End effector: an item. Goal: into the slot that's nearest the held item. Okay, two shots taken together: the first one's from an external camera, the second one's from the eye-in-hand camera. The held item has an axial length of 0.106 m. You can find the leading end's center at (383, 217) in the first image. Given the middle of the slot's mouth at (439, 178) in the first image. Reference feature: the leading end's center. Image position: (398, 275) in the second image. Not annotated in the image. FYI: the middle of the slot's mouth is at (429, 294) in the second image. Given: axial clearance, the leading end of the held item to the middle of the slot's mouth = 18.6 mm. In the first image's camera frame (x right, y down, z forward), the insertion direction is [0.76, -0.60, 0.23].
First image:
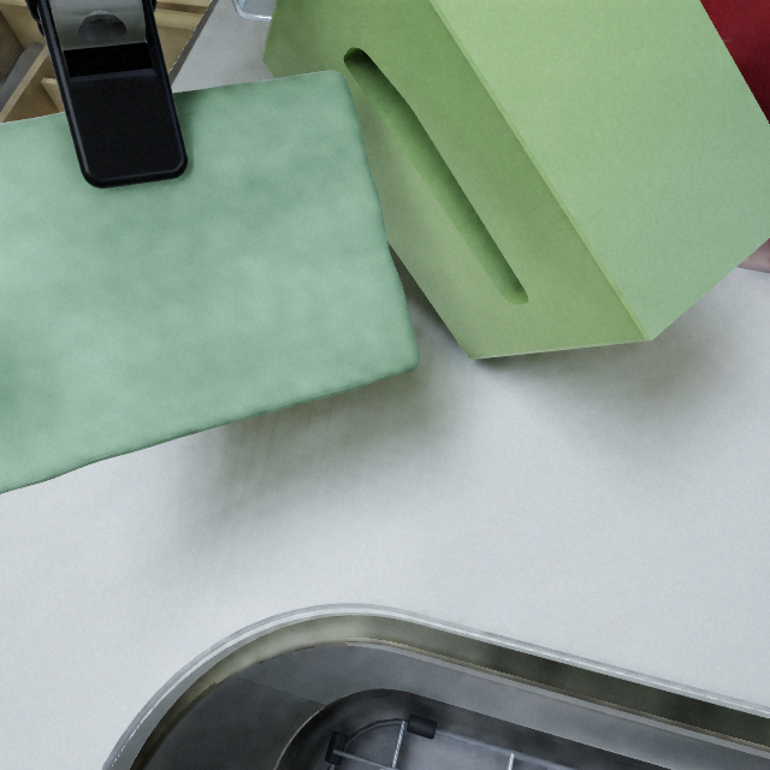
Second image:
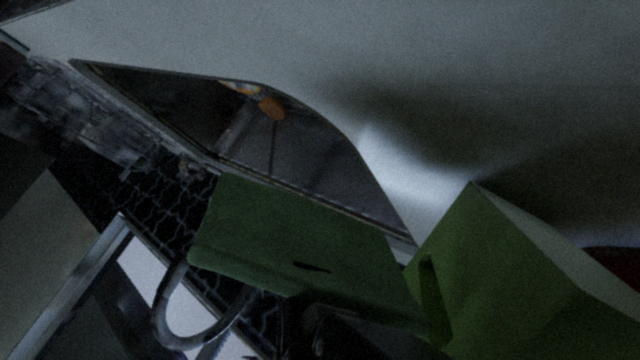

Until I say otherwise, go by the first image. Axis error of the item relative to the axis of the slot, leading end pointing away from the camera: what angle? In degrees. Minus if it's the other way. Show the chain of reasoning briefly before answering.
If it were straight, the item would be seen about 69° from end-on
It's seen about 69° from end-on
Its rear end leans 69 - 69 = 0°
Answer: 0

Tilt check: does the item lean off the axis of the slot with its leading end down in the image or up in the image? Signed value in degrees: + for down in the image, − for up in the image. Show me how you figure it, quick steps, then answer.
Leading end at (383, 217)
50 mm back along its center line: (183, 263)
If it were straight, that would be at (219, 334)
The difference has a component of 79.0 px up in the image
At about 4.45 px/mm, that's 79.0 / 4.45 = 17.8 mm
Its rear end leans asin(17.8 / 50) = 21° that way, so its leading end points down in the image
Answer: 21
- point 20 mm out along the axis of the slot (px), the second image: (396, 274)
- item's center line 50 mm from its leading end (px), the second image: (315, 247)
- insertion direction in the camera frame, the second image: [0.86, 0.50, -0.07]
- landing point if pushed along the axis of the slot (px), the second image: (429, 294)
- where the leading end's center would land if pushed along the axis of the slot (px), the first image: (438, 178)

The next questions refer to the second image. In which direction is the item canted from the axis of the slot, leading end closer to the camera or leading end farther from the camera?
farther
